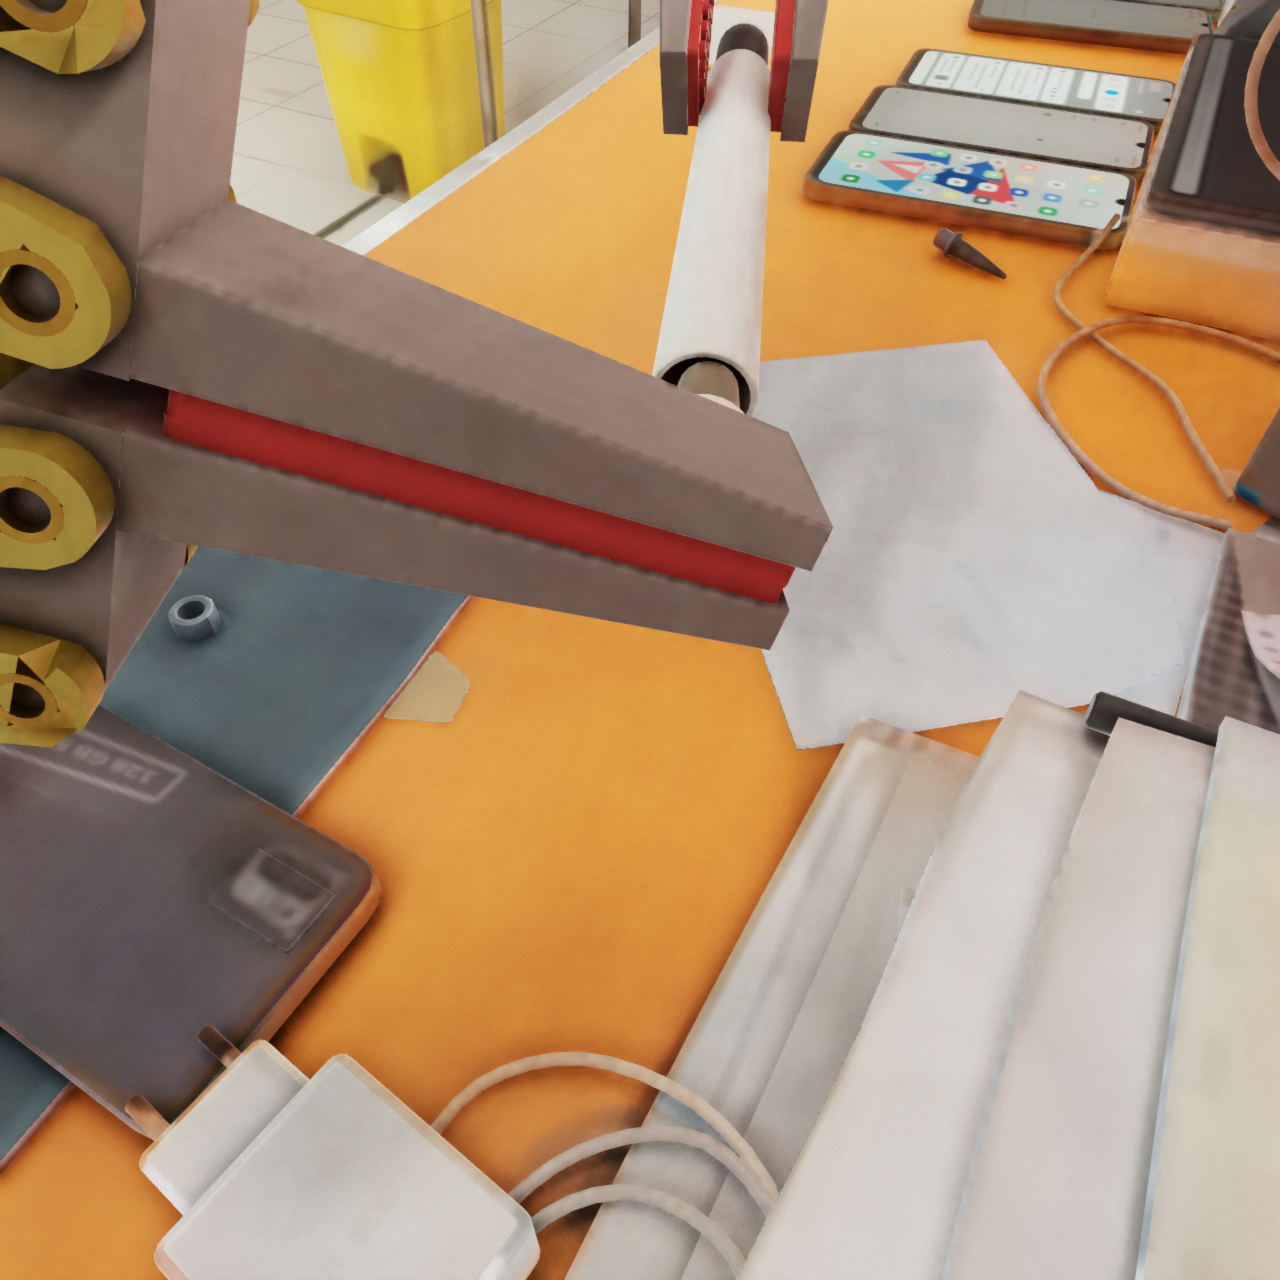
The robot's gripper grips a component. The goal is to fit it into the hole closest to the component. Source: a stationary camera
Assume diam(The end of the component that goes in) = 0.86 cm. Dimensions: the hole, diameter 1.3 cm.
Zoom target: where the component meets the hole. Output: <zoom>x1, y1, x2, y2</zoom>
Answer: <zoom>570, 270, 810, 510</zoom>
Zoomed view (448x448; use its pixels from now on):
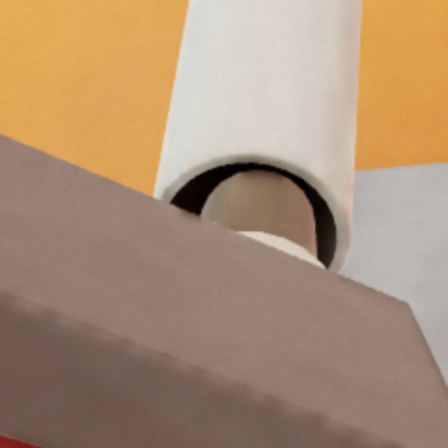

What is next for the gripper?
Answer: Tilt the component's back end 16.2° farther from the camera, pivoting on its leading end. Move the component 3.3 mm farther from the camera. Then slide it straight in.

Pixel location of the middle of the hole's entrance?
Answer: (248,239)

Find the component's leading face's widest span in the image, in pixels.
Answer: 116 px

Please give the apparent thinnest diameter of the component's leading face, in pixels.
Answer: 111 px

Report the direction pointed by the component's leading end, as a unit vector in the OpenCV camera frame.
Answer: [0.10, -0.55, 0.83]

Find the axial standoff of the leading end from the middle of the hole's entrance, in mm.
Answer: 2.6 mm

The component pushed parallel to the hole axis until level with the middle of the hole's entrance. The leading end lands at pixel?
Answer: (260,203)

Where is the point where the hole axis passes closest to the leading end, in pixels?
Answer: (246,260)

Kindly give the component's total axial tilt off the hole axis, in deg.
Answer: 16.2°
